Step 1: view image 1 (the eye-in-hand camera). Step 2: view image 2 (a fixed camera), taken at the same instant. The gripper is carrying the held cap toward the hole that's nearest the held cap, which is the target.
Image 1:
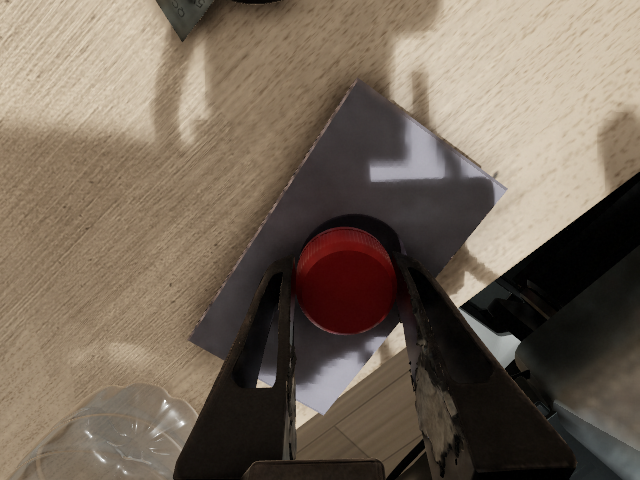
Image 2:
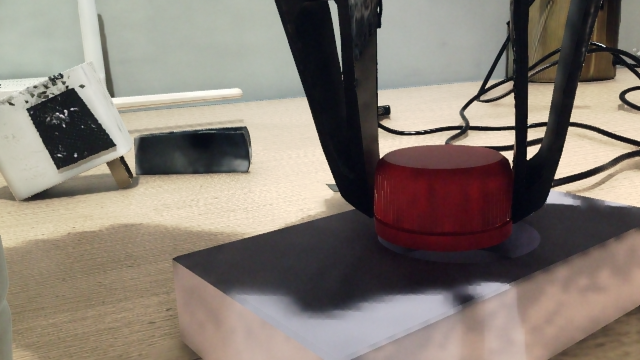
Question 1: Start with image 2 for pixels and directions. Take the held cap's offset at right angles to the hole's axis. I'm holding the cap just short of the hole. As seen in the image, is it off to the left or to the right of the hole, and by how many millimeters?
To the left, 3.2 mm
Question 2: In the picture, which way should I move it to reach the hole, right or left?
right
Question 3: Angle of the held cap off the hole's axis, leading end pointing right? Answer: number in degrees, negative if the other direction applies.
0
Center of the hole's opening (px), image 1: [352, 267]
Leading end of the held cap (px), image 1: [343, 271]
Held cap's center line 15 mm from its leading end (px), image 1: [346, 290]
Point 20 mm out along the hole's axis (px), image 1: [358, 292]
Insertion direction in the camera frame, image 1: [0.00, -0.29, 0.96]
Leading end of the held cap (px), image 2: [442, 227]
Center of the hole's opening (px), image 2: [456, 233]
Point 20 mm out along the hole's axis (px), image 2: [457, 148]
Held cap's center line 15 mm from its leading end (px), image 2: [442, 164]
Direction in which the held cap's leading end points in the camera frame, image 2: [0.05, 0.97, 0.24]
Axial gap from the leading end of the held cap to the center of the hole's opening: 1.5 mm
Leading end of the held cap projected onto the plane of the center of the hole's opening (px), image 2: [442, 233]
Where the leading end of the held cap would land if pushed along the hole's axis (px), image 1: [343, 269]
